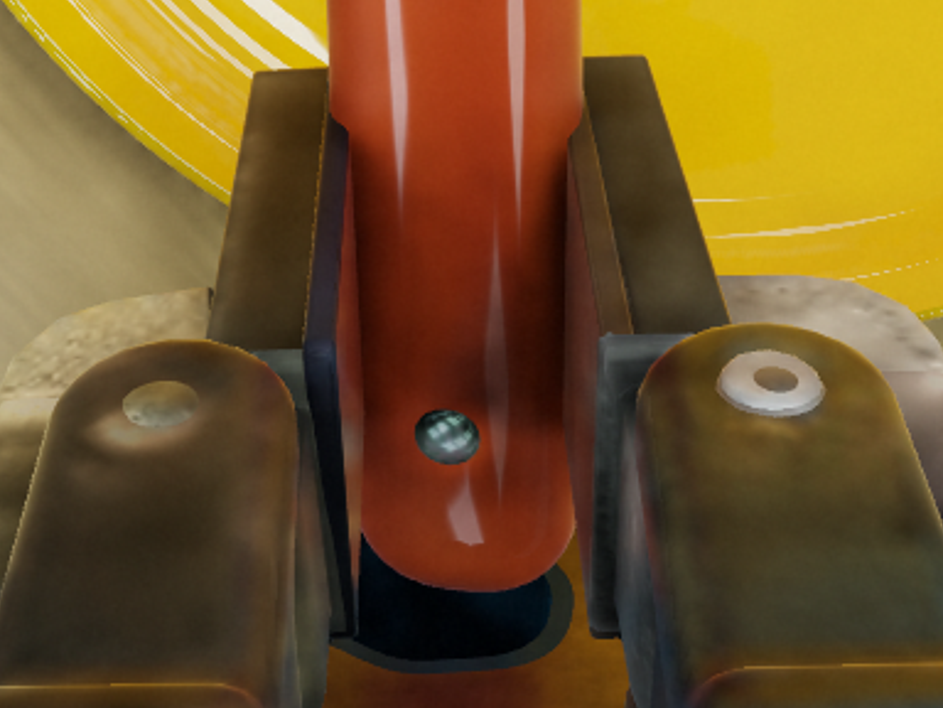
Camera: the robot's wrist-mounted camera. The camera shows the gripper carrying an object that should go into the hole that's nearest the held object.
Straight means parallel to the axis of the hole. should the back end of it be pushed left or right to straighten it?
right

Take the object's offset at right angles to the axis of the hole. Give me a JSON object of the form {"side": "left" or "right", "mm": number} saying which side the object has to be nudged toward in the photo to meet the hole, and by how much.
{"side": "left", "mm": 3}

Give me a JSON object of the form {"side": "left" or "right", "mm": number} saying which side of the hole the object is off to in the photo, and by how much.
{"side": "right", "mm": 3}
